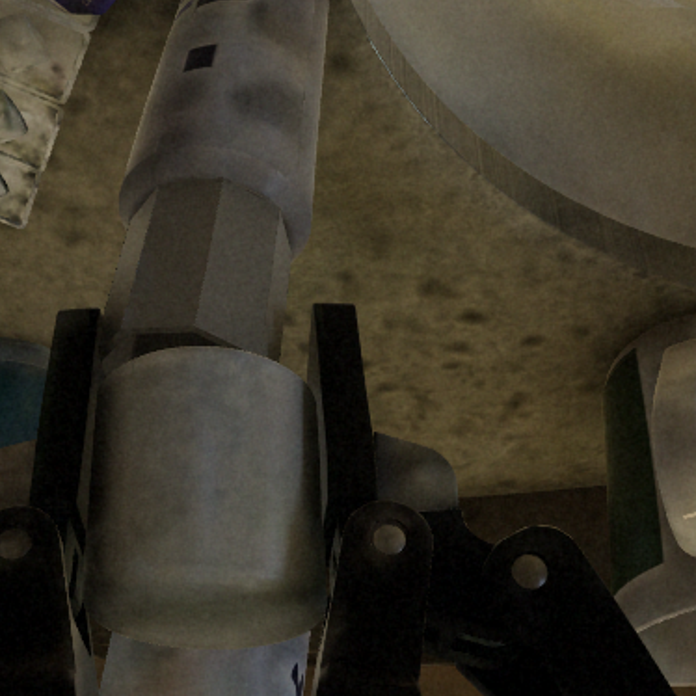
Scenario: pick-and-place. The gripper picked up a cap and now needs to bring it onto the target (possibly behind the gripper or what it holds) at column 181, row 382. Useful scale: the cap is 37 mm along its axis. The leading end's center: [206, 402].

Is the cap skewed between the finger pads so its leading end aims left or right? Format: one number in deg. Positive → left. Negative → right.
-1
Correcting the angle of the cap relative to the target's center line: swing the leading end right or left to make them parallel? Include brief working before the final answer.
Leading end at [206, 402]
30 mm back along its center line: [200, 578]
If it were straight, that would be at [174, 574]
The difference has a component of 26.7 px right
At about 7.0 px/mm, that's 26.7 / 7.0 = 3.8 mm
Its back end leans asin(3.8 / 30) = 7° that way, so its leading end points left
Answer: Right
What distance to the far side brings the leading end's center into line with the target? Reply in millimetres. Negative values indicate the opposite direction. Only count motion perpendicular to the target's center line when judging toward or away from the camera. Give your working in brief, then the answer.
Leading end at [206, 402], target at [181, 382]
Gap along the axis ≈ 1.9 mm
Pushed straight on, it lands at [207, 392]
Its miss has a component of 5.2 px to the far side
Scale that way ≈ 3.44 px/mm
Offset = 5.2 / 3.44 = 1.5 mm
Answer: -1.5
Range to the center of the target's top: 14.2 cm
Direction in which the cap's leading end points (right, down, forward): [0.04, -0.77, 0.63]
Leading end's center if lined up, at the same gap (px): [179, 392]
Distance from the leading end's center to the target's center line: 4.7 mm
